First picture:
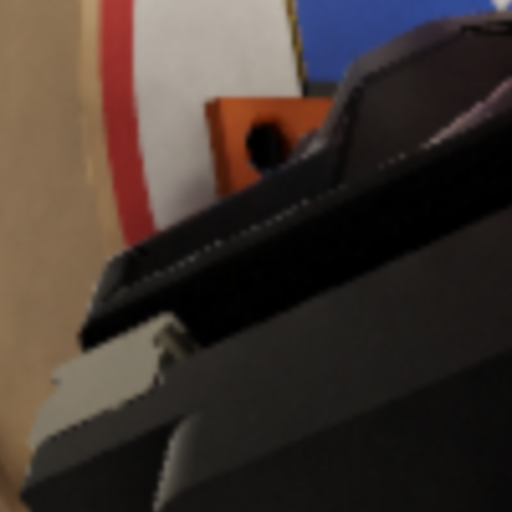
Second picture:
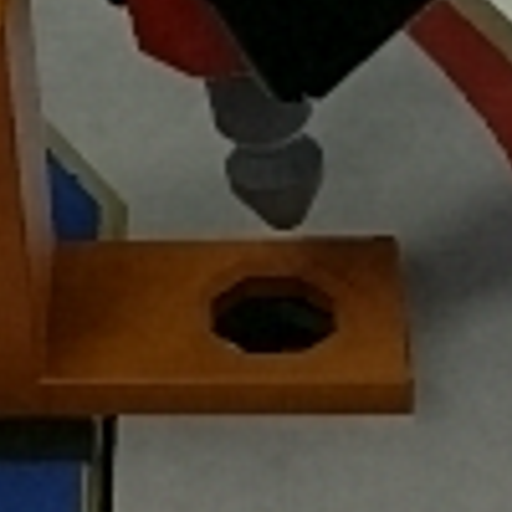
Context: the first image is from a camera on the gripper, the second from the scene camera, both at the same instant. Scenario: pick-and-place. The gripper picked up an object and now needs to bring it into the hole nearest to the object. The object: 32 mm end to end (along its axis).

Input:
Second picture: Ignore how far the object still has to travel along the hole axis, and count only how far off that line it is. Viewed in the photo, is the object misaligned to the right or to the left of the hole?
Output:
Right

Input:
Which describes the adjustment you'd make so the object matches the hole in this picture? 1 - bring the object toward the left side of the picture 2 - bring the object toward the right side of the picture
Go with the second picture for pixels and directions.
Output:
1

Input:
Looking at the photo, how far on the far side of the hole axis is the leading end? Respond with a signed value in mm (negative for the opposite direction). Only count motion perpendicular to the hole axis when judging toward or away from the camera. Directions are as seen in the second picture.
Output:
2.6

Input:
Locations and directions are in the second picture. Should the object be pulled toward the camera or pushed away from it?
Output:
pulled

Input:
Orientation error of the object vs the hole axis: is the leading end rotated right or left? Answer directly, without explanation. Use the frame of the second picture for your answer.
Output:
right

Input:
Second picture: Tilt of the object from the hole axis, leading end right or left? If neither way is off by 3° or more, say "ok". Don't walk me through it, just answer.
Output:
right
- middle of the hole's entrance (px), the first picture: [273, 149]
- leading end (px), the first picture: [293, 161]
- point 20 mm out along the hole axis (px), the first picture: [381, 110]
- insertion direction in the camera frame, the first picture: [-0.69, 0.28, 0.67]
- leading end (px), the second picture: [287, 221]
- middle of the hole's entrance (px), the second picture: [273, 304]
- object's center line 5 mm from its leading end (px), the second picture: [272, 156]
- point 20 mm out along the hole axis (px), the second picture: [261, 32]
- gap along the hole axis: 4.5 mm
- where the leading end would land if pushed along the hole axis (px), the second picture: [289, 277]
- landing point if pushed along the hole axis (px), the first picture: [270, 169]
